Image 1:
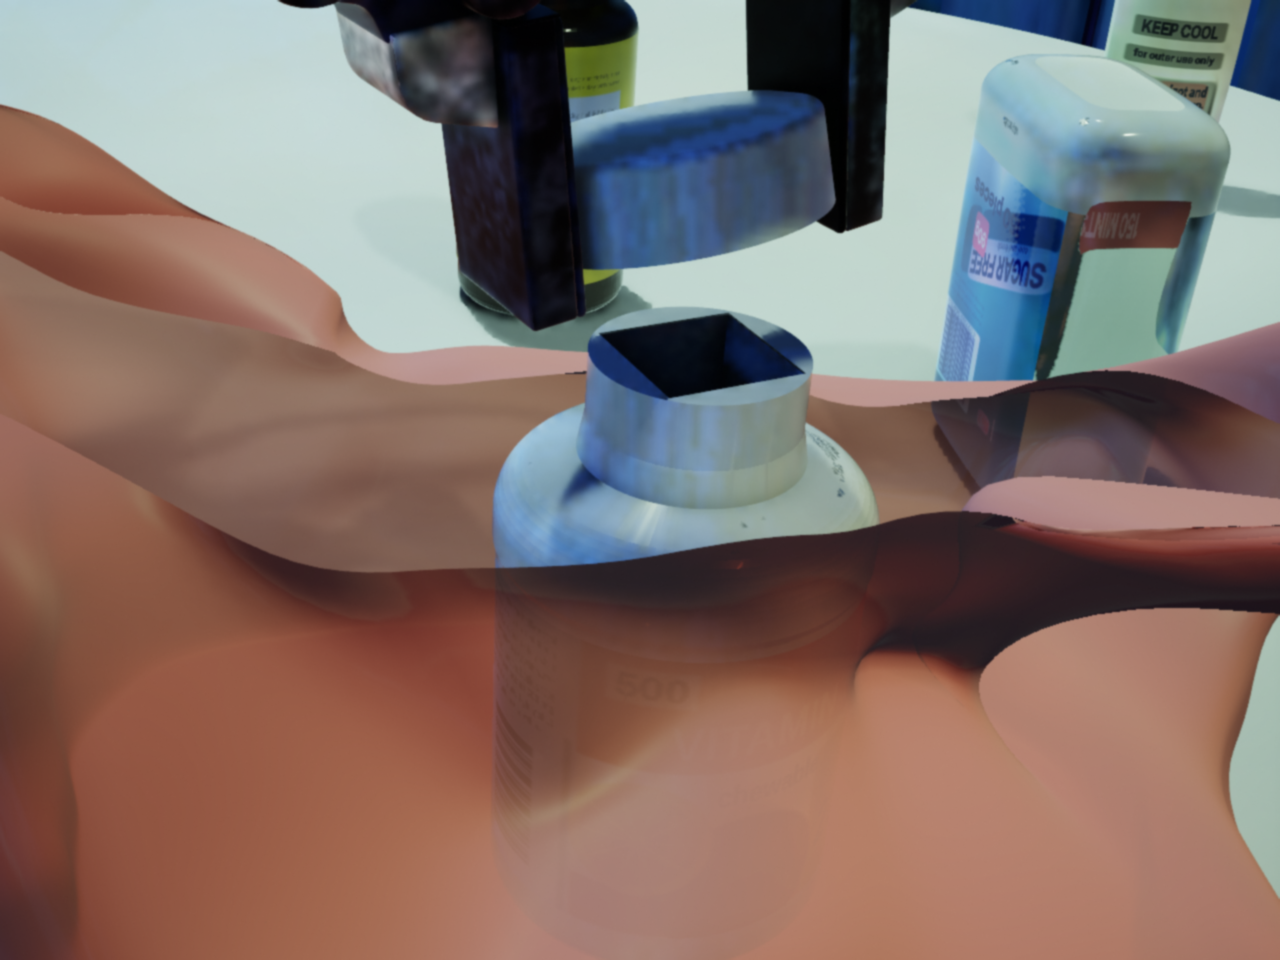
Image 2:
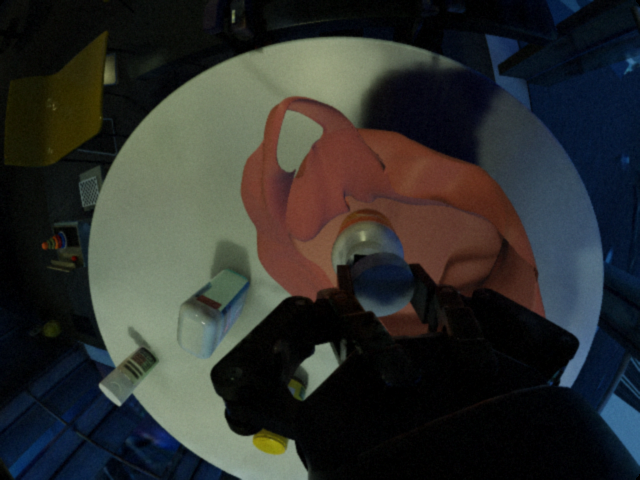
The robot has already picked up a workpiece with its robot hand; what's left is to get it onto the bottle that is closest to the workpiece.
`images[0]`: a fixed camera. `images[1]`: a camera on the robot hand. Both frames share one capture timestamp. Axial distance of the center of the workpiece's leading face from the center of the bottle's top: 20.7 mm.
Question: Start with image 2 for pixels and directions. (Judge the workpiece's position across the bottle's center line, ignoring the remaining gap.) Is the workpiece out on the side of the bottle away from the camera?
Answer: No

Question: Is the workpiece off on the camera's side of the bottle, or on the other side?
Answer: the camera's side

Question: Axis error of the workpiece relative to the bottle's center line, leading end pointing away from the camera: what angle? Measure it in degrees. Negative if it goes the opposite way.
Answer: -14

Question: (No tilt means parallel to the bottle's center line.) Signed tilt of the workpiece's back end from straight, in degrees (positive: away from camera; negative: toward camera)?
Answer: +14°

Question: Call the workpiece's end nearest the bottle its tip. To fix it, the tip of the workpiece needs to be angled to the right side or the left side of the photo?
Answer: It needs to be angled to the right side.

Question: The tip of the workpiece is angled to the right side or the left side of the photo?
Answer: It is angled to the left side.
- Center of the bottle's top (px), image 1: (700, 352)
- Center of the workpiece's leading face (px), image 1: (681, 221)
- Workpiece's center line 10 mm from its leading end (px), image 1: (668, 143)
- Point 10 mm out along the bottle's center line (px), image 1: (706, 285)
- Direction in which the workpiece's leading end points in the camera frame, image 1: [0.17, 0.91, 0.39]
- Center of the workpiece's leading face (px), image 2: (379, 280)
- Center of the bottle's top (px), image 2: (368, 270)
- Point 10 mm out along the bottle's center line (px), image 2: (368, 275)
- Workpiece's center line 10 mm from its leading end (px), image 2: (382, 290)
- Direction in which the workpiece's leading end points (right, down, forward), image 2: [0.01, -0.48, 0.88]
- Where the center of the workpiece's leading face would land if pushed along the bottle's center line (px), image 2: (377, 267)
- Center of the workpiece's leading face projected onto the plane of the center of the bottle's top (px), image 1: (669, 366)
